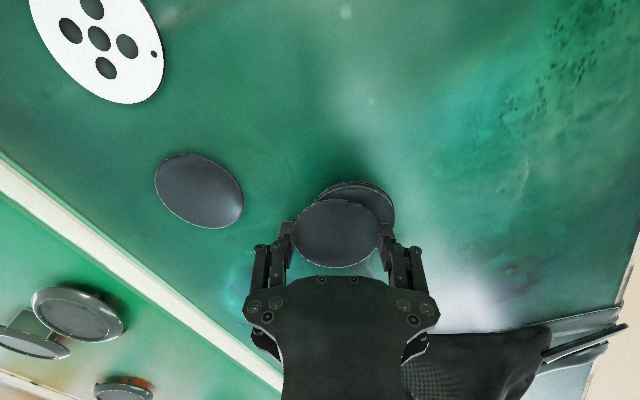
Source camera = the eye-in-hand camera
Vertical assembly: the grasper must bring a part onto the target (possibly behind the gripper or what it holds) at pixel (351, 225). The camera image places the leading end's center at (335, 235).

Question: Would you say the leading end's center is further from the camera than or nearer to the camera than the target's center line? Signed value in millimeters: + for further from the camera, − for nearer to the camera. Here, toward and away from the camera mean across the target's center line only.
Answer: 5
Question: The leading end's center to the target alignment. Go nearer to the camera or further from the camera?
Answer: nearer
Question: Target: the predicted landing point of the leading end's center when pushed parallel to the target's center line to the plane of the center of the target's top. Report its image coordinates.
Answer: (335, 231)
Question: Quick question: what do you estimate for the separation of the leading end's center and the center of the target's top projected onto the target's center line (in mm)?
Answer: 4 mm
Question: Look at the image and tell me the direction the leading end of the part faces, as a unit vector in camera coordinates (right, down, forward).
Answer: [0.03, -0.53, 0.85]
